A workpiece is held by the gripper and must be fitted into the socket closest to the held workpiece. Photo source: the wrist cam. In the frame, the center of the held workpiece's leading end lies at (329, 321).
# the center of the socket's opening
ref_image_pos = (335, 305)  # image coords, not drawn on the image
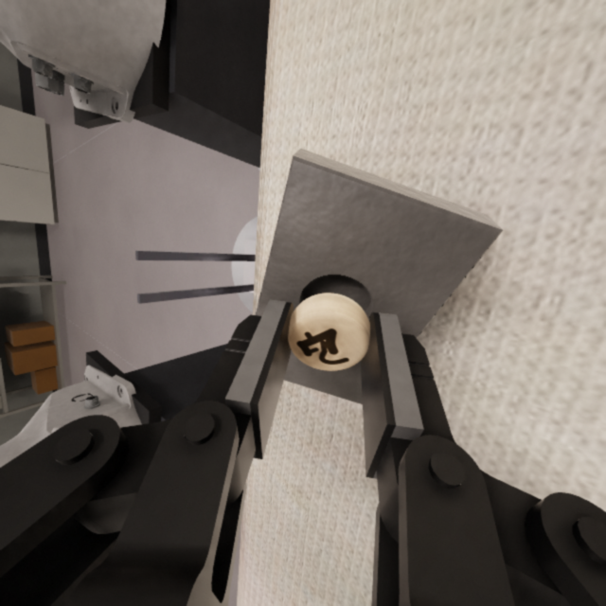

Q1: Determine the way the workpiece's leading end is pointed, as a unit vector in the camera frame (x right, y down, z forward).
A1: [0.13, -0.58, 0.80]
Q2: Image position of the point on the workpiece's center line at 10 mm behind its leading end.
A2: (327, 343)
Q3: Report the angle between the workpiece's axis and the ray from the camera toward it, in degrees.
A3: 39.6
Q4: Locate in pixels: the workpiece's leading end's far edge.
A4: (326, 347)
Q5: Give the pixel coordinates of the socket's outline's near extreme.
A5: (339, 274)
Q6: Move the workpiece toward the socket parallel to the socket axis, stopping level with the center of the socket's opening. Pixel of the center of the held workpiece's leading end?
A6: (332, 300)
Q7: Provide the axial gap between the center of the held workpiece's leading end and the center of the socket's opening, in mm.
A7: 11.5
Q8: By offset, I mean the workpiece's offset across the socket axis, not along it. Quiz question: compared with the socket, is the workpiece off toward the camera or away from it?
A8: Toward it
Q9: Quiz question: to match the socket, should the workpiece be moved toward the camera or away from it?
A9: Away from it
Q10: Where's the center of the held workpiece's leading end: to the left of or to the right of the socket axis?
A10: Left
